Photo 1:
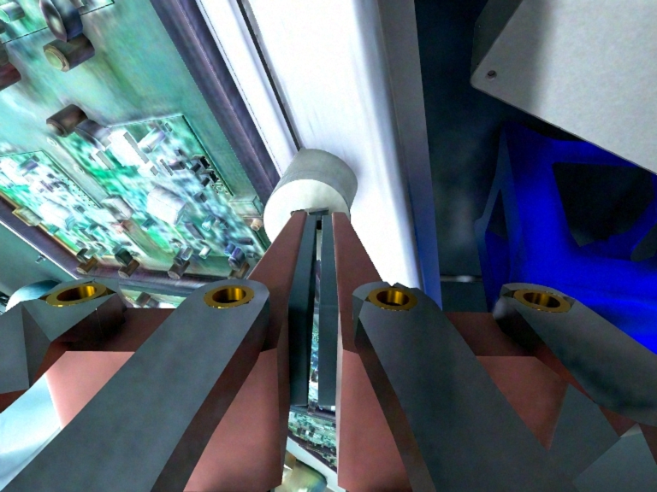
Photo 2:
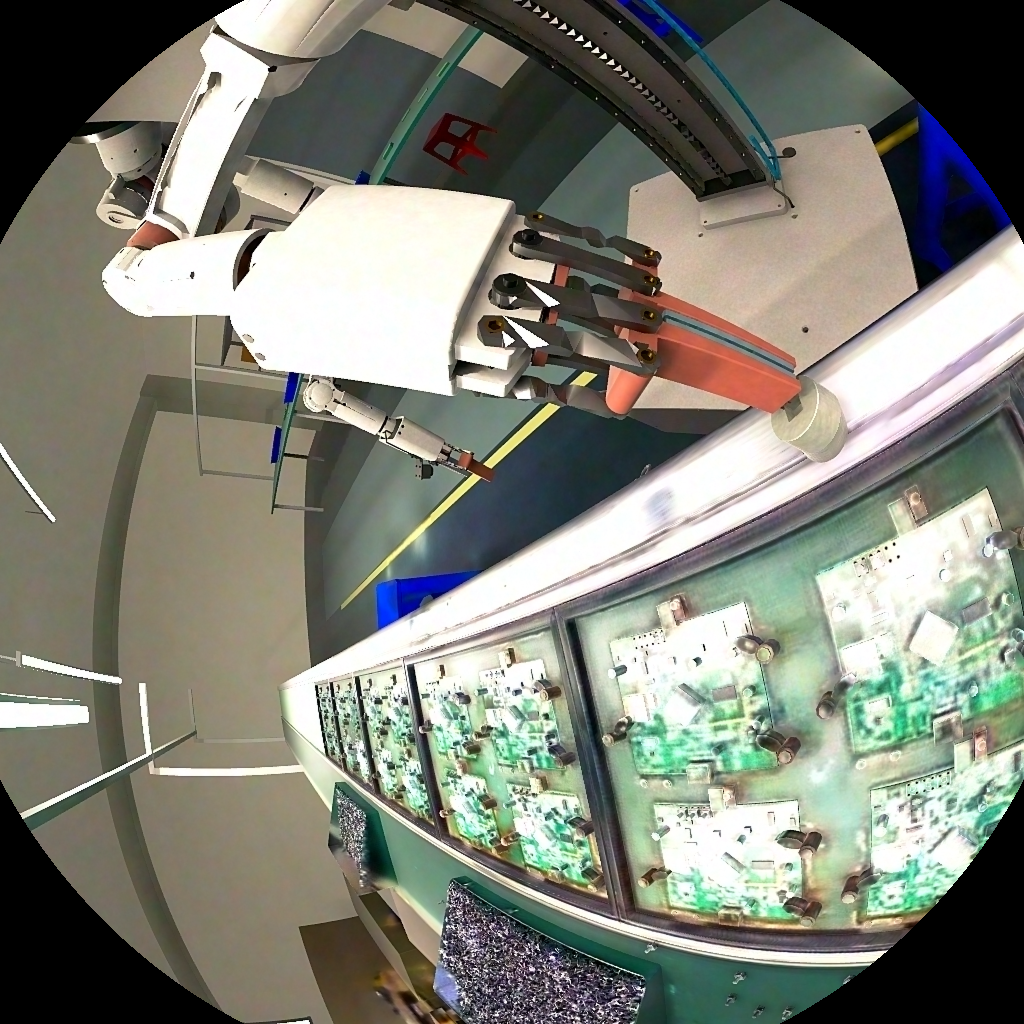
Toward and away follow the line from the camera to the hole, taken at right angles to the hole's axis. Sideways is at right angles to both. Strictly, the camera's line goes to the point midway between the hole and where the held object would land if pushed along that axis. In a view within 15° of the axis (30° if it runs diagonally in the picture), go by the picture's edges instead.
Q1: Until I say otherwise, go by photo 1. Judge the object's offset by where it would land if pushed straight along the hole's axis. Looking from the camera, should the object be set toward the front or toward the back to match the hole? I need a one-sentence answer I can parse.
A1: It should be set toward the back.
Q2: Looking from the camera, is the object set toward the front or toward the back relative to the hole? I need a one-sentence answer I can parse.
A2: It is set toward the front.
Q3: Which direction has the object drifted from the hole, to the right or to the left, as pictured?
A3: It has drifted to the right.
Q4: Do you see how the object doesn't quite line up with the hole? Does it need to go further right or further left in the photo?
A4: It needs to go further left.
